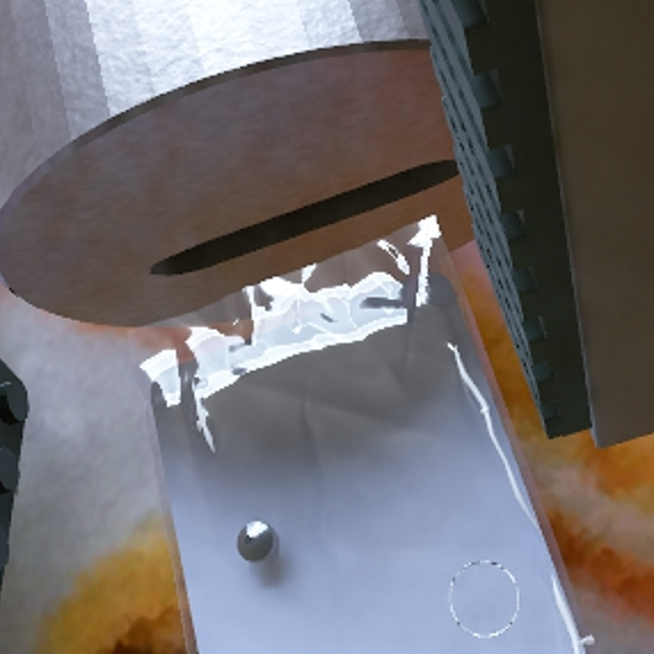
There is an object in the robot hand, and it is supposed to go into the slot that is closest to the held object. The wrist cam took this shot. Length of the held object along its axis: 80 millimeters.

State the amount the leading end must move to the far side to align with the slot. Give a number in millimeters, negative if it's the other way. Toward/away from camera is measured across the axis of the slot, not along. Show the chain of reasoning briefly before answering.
Leading end at (280, 273), slot at (307, 219)
Gap along the axis ≈ 5.4 mm
Pushed straight in, it lands at (268, 230)
Its miss has a component of 1.0 px to the far side
Scale that way ≈ 3.28 px/mm
Offset = 1.0 / 3.28 = 0.3 mm
Answer: -0.3

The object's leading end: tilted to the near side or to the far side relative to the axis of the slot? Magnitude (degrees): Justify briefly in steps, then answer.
If it were straight, the object would be seen about 70° from end-on
It's seen about 64° from end-on
Its tail end leans 70 - 64 = 6° to the near side, so its leading end points to the far side
Answer: Far side, 6°
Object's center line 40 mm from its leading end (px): (377, 636)
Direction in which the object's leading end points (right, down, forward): [-0.30, -0.86, 0.42]
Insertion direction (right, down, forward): [-0.30, -0.90, 0.32]
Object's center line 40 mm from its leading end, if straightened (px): (378, 635)
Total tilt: 6°
